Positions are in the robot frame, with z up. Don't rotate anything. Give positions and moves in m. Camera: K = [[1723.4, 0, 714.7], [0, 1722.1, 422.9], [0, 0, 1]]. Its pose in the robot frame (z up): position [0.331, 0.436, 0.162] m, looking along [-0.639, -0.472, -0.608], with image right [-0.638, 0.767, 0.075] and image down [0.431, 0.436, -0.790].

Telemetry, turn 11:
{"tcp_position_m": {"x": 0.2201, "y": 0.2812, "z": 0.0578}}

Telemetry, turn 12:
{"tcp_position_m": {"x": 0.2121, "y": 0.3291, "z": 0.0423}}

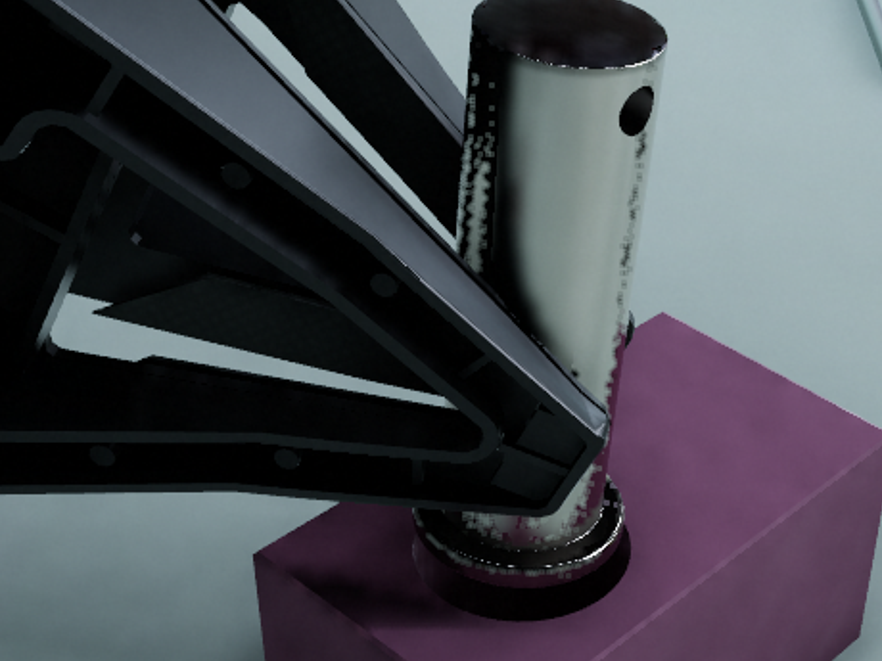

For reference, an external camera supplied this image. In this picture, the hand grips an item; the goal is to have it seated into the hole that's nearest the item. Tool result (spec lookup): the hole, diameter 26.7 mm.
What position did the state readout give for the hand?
{"x": 0.2121, "y": 0.3291, "z": 0.0423}
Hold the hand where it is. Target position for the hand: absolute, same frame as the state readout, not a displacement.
{"x": 0.2121, "y": 0.3291, "z": 0.0423}
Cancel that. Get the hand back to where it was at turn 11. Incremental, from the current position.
{"x": 0.0080, "y": -0.0479, "z": 0.0155}
